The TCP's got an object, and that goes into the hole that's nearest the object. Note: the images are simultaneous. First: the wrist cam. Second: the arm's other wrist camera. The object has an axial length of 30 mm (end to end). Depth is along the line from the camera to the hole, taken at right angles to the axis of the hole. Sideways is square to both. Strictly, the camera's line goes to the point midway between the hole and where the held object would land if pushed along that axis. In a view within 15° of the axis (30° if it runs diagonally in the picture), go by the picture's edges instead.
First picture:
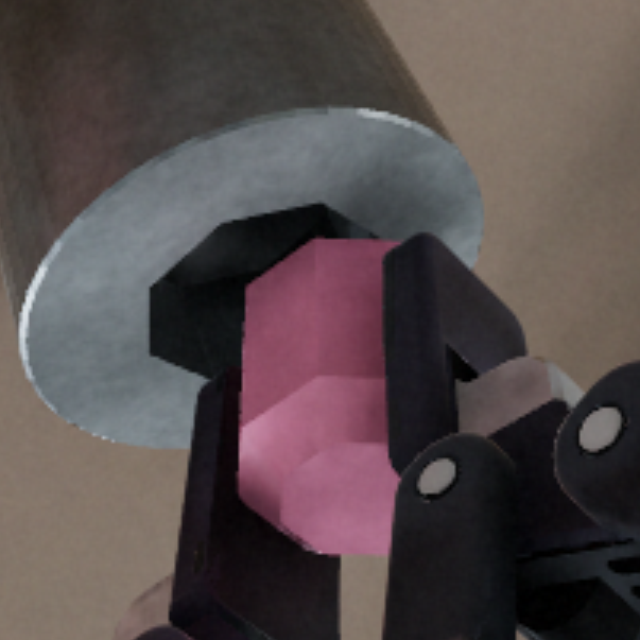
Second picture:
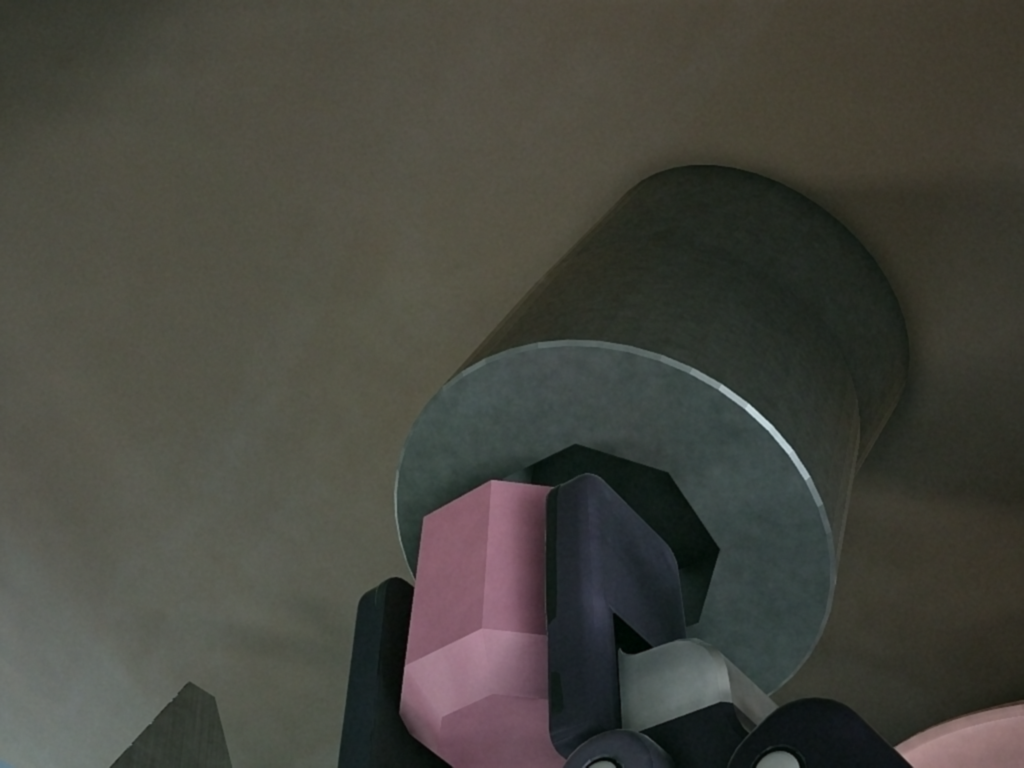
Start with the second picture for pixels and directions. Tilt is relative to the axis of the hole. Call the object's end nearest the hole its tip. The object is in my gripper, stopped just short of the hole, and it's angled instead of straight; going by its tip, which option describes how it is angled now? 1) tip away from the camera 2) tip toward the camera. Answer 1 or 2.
2
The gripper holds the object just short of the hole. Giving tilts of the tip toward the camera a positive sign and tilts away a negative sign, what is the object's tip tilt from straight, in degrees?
+4°
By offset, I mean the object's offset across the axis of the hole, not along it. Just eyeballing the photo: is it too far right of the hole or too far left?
It's too far left.
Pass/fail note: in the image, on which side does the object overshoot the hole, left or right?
Left
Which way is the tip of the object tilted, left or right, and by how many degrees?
Left, 20 degrees
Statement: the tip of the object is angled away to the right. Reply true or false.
false
